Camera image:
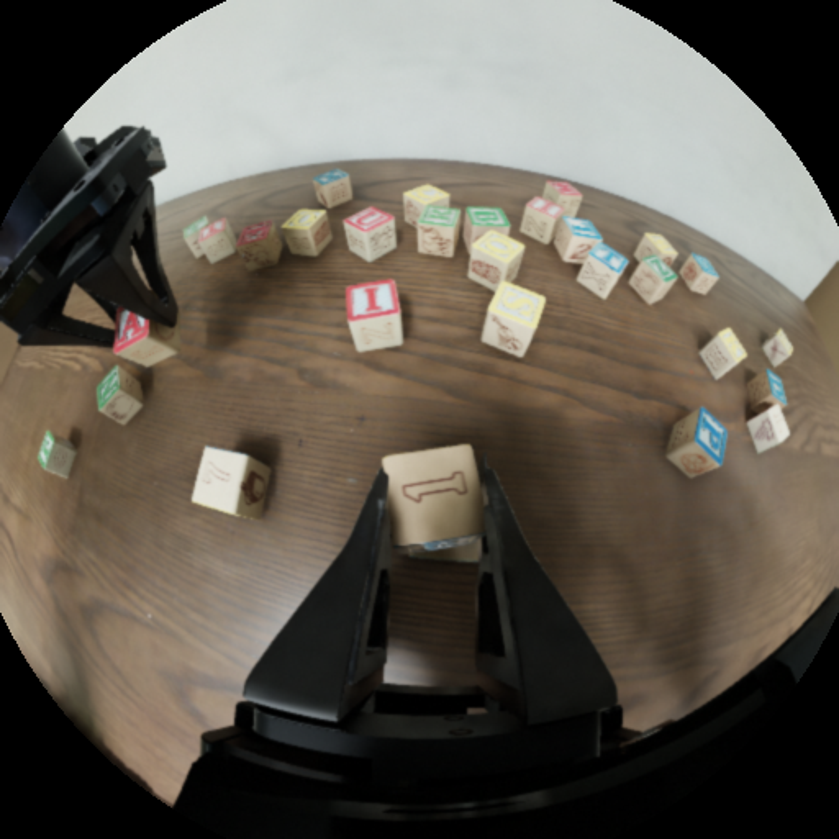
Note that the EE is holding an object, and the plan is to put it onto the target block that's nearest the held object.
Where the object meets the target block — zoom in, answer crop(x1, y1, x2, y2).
crop(340, 430, 510, 600)
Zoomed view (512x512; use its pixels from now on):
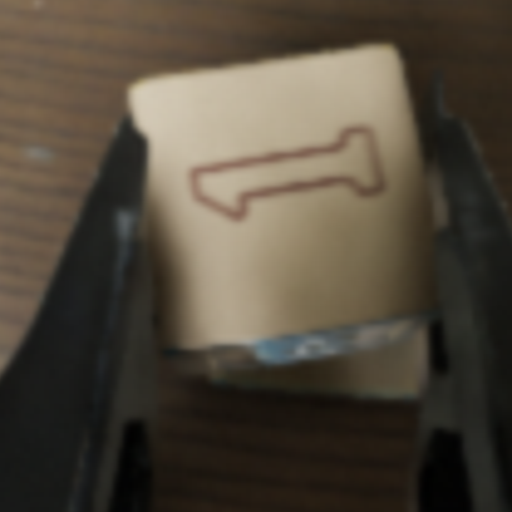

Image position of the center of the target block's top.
(326, 286)

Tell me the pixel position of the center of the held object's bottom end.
(280, 250)

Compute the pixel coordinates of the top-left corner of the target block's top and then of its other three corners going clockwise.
(236, 170), (434, 188), (418, 401), (212, 384)

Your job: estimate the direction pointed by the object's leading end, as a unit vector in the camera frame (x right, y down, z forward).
[0.02, 0.48, 0.88]

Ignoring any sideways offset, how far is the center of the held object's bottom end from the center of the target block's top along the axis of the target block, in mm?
Unclear from nearly end-on: roughly 0 to 11 mm. A look from the side would help.

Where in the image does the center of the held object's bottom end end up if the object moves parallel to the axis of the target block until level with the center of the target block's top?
(279, 254)

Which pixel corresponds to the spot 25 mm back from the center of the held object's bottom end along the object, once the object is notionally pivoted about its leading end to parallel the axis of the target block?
(287, 228)

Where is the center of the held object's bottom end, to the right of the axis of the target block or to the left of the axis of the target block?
Left

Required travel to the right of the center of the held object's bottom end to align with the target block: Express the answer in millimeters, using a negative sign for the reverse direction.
+7

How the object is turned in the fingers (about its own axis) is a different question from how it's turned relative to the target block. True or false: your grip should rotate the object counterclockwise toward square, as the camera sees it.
False

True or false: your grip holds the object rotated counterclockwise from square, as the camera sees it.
True

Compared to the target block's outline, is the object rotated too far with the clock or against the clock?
against

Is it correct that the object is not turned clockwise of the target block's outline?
Yes

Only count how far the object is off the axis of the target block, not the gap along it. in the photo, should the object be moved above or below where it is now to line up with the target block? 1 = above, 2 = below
2

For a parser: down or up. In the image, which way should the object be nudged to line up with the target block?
down

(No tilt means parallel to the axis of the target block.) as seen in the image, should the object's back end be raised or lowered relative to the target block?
it should be lowered.

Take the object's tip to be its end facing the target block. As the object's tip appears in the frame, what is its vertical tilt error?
Tip tilted down
